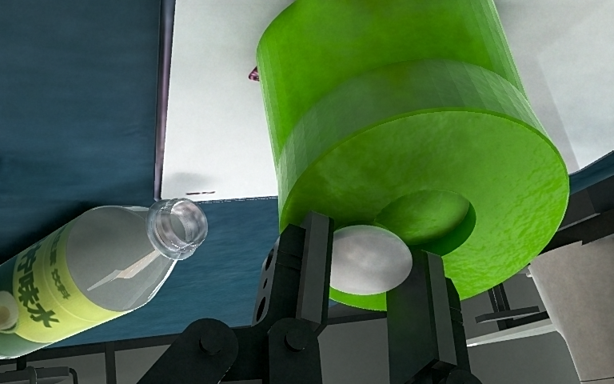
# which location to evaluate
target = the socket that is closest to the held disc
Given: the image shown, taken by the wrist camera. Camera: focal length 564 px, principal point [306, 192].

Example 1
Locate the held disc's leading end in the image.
[362, 242]

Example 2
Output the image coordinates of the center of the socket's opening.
[423, 227]

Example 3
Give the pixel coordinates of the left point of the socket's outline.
[371, 239]

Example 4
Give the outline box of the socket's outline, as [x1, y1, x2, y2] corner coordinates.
[371, 189, 476, 262]

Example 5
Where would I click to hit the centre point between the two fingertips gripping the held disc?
[361, 267]

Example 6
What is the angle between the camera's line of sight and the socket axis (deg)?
49 deg

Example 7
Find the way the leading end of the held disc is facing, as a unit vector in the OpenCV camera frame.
[0.07, -0.68, 0.73]

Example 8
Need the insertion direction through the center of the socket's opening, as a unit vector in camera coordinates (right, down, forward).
[-0.07, -0.68, 0.73]

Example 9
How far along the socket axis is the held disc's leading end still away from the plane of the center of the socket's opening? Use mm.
2 mm

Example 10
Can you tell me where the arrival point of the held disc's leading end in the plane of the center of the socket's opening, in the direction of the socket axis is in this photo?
[361, 237]

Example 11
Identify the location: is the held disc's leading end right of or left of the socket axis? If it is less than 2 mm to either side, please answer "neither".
Left

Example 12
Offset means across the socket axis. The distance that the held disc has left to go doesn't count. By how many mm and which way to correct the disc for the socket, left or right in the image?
19 mm right

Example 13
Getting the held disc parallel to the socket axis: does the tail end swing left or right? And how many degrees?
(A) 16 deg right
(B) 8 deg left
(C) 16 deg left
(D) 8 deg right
D
